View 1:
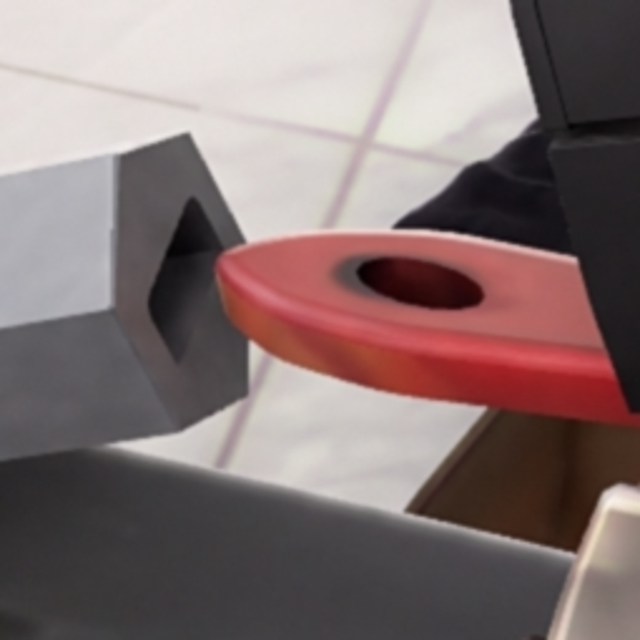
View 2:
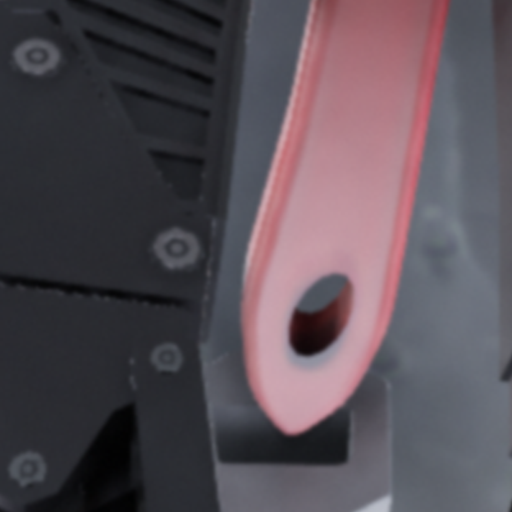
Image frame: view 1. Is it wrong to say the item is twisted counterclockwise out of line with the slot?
Yes
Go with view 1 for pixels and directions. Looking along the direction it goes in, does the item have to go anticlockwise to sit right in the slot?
Yes
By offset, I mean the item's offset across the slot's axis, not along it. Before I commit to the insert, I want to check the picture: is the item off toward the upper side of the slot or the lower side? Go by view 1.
It's off toward the lower side in the picture.
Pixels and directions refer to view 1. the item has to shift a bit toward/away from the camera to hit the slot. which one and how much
away, 1.2 mm
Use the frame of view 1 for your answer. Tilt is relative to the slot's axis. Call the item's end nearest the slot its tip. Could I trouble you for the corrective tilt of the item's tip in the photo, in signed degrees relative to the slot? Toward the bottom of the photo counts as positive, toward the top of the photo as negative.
+17.3°
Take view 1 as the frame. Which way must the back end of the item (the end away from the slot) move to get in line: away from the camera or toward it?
Toward it
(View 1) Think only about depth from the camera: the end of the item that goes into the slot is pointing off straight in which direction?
Toward the camera
